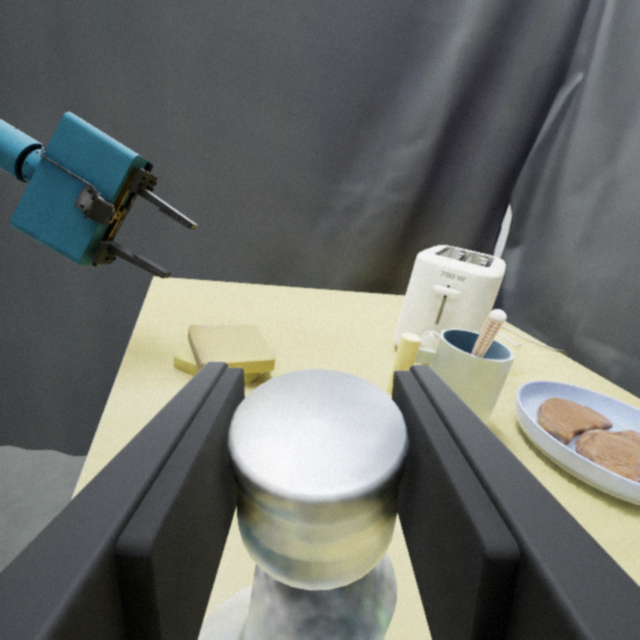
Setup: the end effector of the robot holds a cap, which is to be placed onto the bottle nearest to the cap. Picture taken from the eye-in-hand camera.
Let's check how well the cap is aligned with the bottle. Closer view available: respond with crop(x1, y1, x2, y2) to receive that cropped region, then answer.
crop(40, 270, 410, 640)
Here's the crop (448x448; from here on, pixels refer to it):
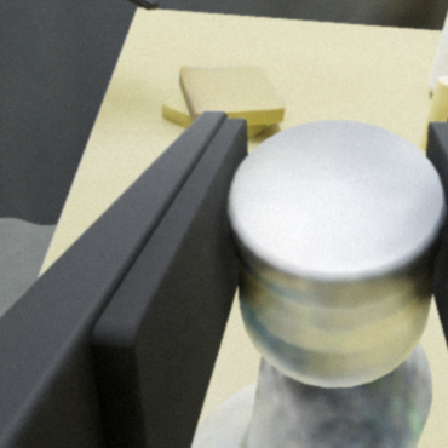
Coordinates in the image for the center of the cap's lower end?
(335, 288)
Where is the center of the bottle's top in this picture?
(347, 363)
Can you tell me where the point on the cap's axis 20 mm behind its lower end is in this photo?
(337, 193)
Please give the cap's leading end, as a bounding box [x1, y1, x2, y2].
[240, 217, 429, 391]
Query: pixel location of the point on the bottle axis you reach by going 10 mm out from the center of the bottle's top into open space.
(359, 318)
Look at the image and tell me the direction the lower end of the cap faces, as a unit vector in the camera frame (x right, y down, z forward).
[-0.02, 0.88, 0.47]
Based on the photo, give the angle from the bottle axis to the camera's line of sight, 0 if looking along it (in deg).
36°
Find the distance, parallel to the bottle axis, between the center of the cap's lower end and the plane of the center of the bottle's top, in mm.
11 mm
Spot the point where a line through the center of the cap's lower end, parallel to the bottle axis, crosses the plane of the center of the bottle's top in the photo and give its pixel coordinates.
(324, 337)
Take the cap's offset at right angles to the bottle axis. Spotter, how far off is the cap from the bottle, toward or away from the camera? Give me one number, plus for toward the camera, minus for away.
-3 mm
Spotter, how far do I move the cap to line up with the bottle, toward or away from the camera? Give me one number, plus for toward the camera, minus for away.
+3 mm
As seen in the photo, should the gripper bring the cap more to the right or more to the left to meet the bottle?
It should bring it more to the right.
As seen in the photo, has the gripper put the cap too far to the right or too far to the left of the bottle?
It has put it too far to the left.
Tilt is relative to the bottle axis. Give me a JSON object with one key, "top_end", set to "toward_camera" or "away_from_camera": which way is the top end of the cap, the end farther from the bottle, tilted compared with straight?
{"top_end": "toward_camera"}
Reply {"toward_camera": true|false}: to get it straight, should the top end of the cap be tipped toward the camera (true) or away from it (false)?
{"toward_camera": false}
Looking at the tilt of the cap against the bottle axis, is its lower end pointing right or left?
right
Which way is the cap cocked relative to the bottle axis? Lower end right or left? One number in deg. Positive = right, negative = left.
7
